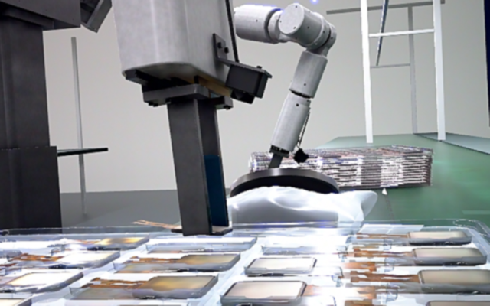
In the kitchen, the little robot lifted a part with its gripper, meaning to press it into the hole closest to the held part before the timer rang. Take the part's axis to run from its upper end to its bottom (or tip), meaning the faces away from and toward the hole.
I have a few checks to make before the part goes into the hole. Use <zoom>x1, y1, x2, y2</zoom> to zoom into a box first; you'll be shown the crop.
<zoom>70, 76, 300, 306</zoom>
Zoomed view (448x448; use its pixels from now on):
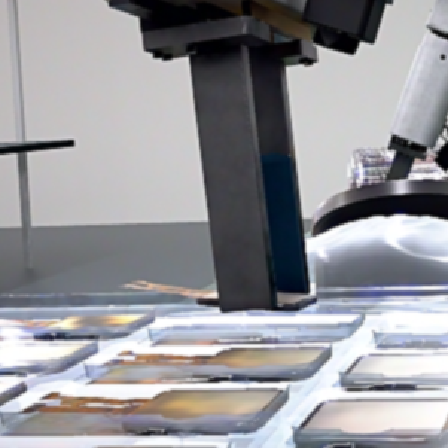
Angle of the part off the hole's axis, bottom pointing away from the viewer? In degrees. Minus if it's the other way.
-2
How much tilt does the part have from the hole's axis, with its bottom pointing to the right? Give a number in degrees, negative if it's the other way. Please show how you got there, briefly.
Bottom at [257, 303]
10 mm back along its center line: [259, 276]
If it were straight, that would be at [256, 276]
The difference has a component of 2.7 px to the right
At about 2.74 px/mm, that's 2.7 / 2.74 = 1.0 mm
Its upper end leans asin(1.0 / 10) = 6° that way, so its bottom points to the left
Answer: -6
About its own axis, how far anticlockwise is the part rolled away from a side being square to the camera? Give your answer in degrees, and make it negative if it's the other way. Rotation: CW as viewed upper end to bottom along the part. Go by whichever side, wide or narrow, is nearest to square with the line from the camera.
-17
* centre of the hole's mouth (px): [256, 318]
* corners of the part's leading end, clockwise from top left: [191, 305], [223, 294], [320, 301], [295, 313]
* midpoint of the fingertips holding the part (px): [267, 300]
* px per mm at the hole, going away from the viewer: 0.5
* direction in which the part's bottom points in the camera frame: [-0.04, 1.00, 0.00]
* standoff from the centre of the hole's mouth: 5.0 mm
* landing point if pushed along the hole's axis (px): [258, 316]
